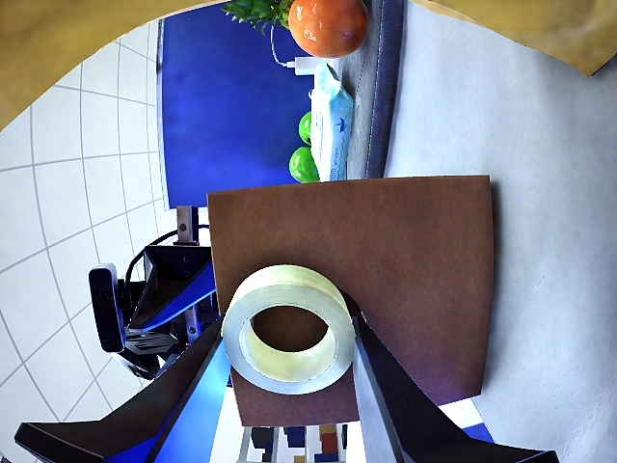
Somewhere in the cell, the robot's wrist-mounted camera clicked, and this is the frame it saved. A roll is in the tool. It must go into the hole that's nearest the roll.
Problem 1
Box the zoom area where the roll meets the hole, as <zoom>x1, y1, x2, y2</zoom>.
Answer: <zoom>170, 153, 480, 463</zoom>
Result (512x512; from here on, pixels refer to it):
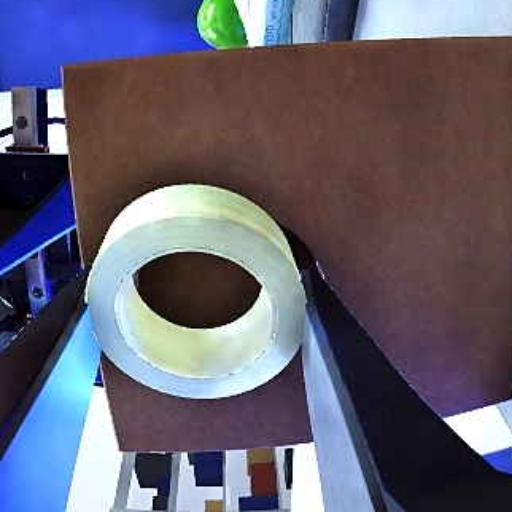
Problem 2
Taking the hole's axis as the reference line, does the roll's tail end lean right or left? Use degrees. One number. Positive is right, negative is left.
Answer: 1
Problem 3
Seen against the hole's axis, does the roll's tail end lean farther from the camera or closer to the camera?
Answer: Farther
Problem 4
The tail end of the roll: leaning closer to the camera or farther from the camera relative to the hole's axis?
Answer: Farther
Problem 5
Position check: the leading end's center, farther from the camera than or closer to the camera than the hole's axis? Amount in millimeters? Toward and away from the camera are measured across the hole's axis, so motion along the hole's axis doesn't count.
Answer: 9.1 mm closer
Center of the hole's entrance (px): (229, 305)
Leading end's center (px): (197, 275)
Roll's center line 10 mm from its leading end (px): (195, 298)
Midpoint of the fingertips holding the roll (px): (201, 289)
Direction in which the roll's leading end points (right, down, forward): [-0.02, -0.23, 0.97]
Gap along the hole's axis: 4.4 mm
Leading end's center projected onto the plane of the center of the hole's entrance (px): (198, 269)
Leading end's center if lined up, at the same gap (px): (229, 313)
